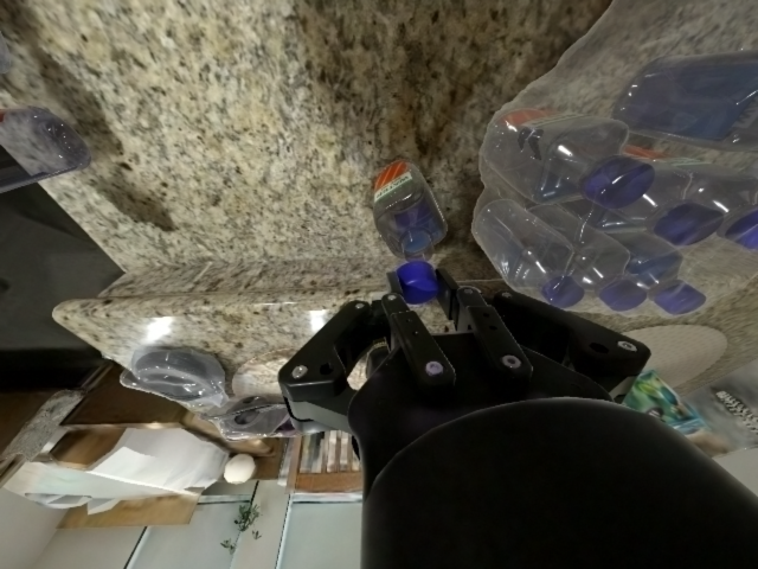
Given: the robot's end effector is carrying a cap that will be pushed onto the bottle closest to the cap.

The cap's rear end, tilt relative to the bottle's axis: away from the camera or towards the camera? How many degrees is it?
10 degrees away

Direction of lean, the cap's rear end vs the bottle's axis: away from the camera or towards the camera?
away

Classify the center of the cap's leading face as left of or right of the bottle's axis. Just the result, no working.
left

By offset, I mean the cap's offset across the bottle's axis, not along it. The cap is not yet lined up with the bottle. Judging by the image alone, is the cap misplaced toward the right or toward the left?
Toward the left
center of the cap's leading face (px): [414, 275]
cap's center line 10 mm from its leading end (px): [416, 285]
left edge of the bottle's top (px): [403, 256]
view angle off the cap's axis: 50 degrees
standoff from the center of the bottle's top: 26.7 mm
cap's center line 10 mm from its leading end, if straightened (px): [416, 283]
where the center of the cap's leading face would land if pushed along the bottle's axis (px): [409, 255]
